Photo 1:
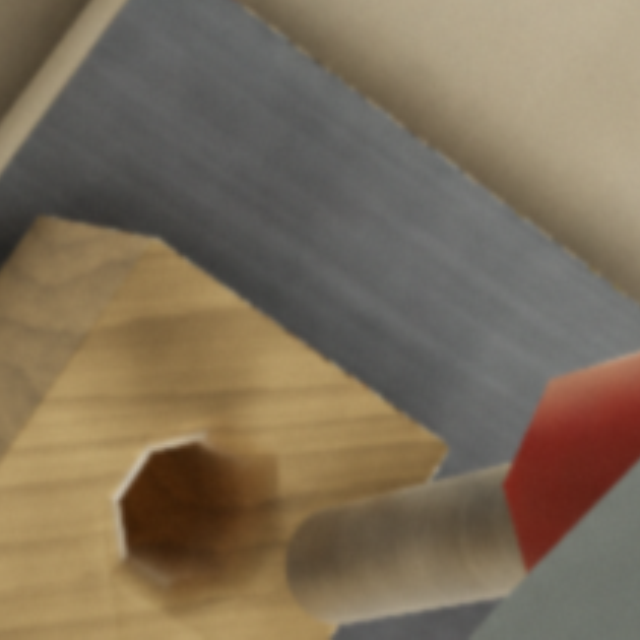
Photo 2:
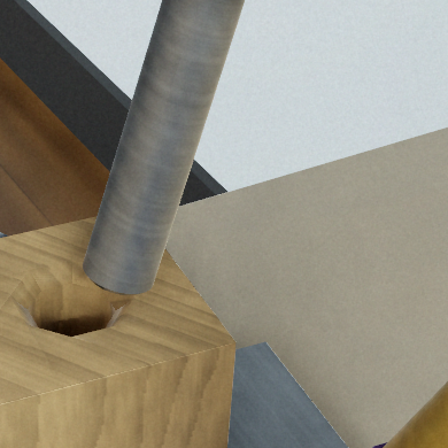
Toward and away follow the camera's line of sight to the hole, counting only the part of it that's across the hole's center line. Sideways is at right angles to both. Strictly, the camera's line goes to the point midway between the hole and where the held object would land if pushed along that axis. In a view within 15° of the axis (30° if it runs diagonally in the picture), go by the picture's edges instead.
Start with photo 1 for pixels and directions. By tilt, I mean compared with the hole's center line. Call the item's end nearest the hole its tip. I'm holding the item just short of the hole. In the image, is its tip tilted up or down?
Down
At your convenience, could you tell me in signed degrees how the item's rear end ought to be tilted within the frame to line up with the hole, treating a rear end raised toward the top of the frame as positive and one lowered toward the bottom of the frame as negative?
-15.6°
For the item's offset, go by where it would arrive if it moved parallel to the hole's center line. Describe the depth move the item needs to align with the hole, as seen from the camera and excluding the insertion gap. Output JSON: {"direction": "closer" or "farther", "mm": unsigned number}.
{"direction": "closer", "mm": 8.6}
